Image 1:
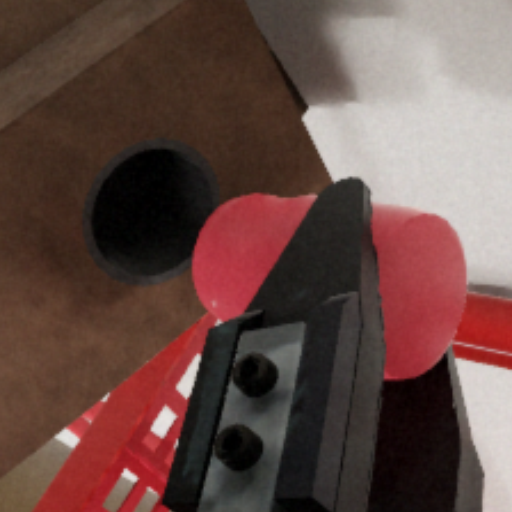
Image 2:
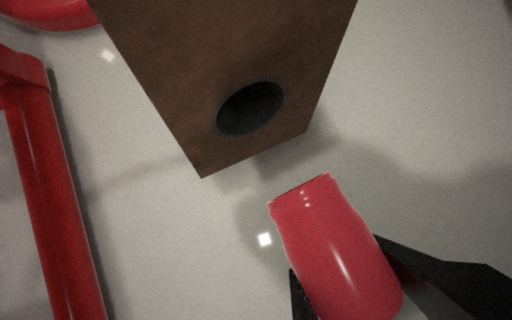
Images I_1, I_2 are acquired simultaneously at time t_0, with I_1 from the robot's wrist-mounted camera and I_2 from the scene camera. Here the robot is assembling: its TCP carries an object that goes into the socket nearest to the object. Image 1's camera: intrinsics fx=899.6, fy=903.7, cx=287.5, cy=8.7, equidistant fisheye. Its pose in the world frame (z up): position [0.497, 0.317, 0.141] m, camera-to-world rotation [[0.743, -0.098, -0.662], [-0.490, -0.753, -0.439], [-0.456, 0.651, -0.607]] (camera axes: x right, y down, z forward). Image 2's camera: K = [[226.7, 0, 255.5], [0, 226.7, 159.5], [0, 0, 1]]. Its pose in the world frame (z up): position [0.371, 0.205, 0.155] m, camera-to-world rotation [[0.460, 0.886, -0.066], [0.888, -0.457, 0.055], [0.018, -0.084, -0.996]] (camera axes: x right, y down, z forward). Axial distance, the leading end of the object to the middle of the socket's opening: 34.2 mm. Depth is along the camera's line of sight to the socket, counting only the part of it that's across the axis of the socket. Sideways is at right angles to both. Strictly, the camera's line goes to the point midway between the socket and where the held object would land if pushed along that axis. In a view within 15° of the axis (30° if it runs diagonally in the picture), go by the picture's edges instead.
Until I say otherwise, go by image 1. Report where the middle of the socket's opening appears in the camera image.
(153, 213)
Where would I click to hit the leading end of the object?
(242, 259)
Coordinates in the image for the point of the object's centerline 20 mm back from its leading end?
(322, 277)
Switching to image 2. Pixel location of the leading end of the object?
(296, 187)
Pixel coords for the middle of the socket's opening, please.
(250, 111)
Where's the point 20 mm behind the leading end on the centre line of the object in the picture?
(326, 242)
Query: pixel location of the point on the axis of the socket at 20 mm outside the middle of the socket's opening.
(275, 152)
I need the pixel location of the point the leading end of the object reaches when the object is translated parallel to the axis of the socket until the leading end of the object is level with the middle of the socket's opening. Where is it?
(252, 113)
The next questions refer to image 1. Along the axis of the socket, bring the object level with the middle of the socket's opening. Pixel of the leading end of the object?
(158, 206)
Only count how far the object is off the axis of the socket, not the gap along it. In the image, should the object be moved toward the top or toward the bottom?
Bottom
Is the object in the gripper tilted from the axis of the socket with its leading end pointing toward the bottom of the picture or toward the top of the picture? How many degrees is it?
Down, 13°
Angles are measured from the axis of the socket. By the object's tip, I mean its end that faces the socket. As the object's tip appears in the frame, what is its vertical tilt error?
Tip tilted down
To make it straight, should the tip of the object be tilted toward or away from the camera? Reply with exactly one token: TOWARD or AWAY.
AWAY
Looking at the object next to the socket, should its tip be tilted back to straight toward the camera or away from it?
Its tip should be tilted back away from the camera.
